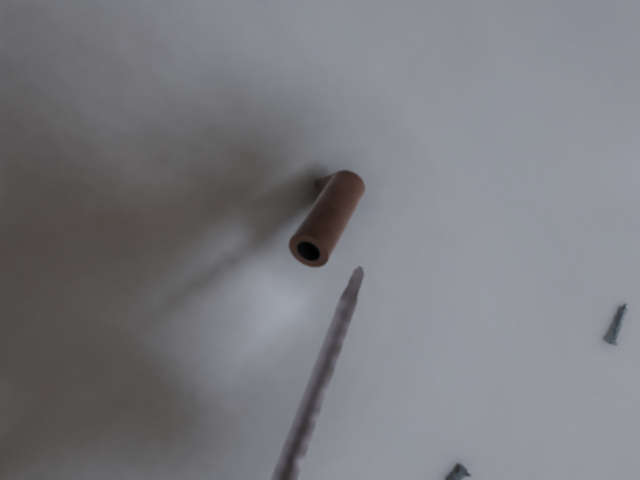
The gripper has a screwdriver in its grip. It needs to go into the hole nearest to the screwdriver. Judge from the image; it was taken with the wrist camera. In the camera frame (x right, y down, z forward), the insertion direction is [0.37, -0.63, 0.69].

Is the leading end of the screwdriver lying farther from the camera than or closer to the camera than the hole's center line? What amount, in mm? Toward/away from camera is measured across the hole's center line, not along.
Closer, 7.1 mm
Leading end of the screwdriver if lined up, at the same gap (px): (305, 255)
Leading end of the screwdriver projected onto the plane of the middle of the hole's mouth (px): (362, 263)
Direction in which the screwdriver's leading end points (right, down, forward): [0.31, -0.62, 0.72]
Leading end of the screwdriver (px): (360, 267)
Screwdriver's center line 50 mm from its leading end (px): (306, 416)
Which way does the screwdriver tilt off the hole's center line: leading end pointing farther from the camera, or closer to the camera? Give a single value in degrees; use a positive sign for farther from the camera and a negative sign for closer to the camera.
3
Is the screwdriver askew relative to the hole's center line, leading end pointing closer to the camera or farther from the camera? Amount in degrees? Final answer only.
Farther, 3°
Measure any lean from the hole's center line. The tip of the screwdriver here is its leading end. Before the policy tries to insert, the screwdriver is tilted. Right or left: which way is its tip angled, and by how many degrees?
Left, 3 degrees
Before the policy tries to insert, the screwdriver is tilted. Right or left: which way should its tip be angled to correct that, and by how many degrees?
Right, 3 degrees
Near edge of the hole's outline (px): (311, 243)
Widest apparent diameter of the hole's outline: 24 px
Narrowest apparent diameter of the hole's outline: 16 px
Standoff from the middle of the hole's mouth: 2.0 mm
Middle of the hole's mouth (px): (308, 251)
